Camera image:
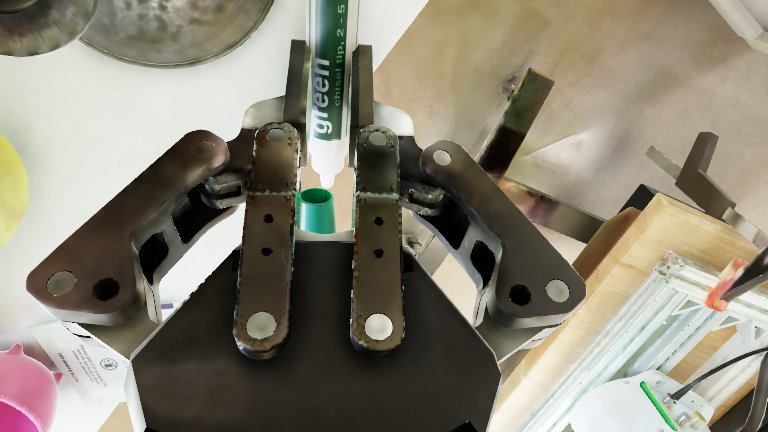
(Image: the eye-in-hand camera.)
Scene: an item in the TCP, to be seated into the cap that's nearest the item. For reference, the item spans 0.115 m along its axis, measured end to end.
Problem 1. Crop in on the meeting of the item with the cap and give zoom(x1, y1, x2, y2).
zoom(270, 100, 390, 220)
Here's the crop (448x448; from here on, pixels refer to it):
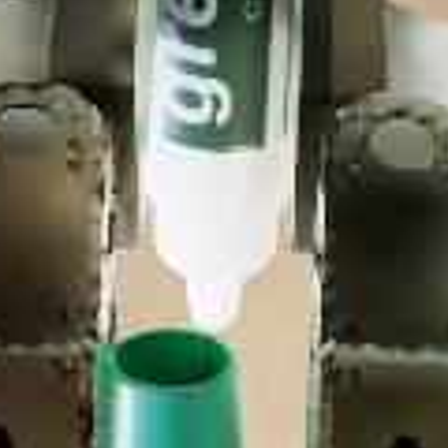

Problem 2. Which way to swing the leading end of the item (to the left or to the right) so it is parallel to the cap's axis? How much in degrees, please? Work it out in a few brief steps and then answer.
Leading end at (212, 328)
30 mm back along its center line: (221, 108)
If it were straight, that would be at (217, 76)
The difference has a component of 3.4 px to the right
At about 9.79 px/mm, that's 3.4 / 9.79 = 0.3 mm
Its back end leans asin(0.3 / 30) = 1° that way, so its leading end points to the left
=> 1 degree right

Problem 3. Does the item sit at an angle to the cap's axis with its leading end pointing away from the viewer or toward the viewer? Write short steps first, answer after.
If it were straight, the item would be seen about 61° from end-on
It's seen about 48° from end-on
Its back end leans 61 - 48 = 13° toward the viewer, so its leading end points away from the viewer
=> Away

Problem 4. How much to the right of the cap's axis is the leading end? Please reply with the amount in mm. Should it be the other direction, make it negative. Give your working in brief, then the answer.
Leading end at (212, 328), cap at (171, 358)
Gap along the axis ≈ 5.2 mm
Pushed straight in, it lands at (211, 368)
Its miss has a component of 40.3 px to the right
Scale that way ≈ 8.84 px/mm
Offset = 40.3 / 8.84 = 4.6 mm
=> 4.6
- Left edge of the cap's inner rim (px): (113, 357)
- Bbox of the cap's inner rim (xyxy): [113, 330, 229, 387]
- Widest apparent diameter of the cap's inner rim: 115 px
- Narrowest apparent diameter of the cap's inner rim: 57 px
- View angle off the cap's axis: 60 degrees
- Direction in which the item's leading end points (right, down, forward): [-0.11, 0.70, 0.70]
